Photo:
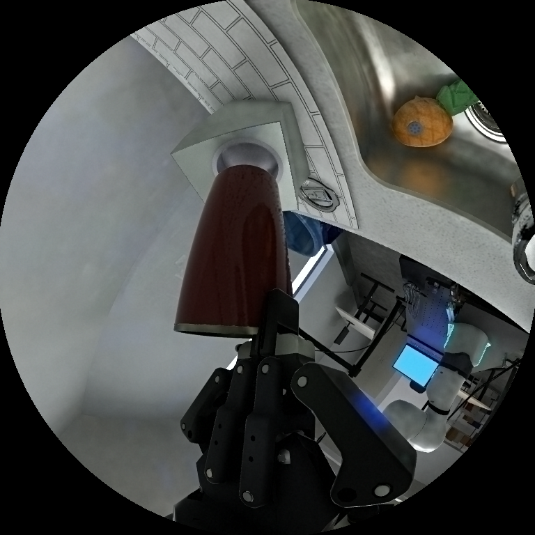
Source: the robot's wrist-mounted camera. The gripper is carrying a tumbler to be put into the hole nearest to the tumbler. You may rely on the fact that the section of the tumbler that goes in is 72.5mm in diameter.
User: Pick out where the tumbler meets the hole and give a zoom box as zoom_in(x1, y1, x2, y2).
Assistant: zoom_in(90, 130, 390, 430)
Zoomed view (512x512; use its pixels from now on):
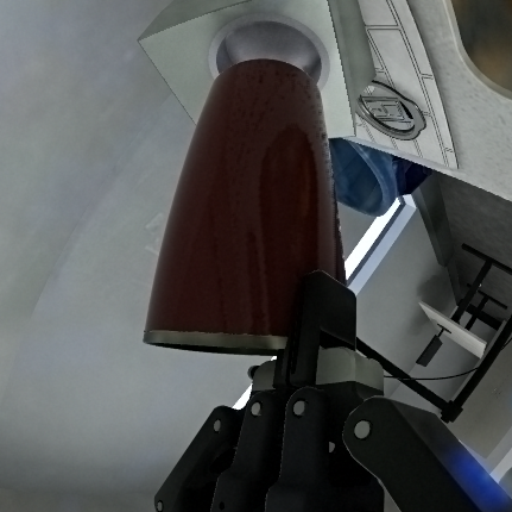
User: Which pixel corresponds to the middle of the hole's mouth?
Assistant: (267, 66)
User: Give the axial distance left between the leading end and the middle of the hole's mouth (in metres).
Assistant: 0.037
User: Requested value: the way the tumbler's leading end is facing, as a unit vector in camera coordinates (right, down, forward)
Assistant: [0.00, -0.92, 0.40]
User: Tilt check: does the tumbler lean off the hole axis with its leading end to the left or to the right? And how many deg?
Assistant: 5° left
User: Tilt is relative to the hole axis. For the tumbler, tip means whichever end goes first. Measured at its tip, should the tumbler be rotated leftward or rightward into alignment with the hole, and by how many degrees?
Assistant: Rightward, 5°
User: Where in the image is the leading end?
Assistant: (264, 102)
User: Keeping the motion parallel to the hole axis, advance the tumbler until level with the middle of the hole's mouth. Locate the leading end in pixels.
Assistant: (273, 68)
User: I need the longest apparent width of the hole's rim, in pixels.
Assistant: 106
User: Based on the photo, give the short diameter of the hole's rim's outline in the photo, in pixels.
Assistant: 83
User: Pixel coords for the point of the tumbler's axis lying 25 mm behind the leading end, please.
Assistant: (261, 131)
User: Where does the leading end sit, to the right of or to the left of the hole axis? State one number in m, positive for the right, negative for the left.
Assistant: 0.004
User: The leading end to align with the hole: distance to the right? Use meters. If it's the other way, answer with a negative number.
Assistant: -0.004
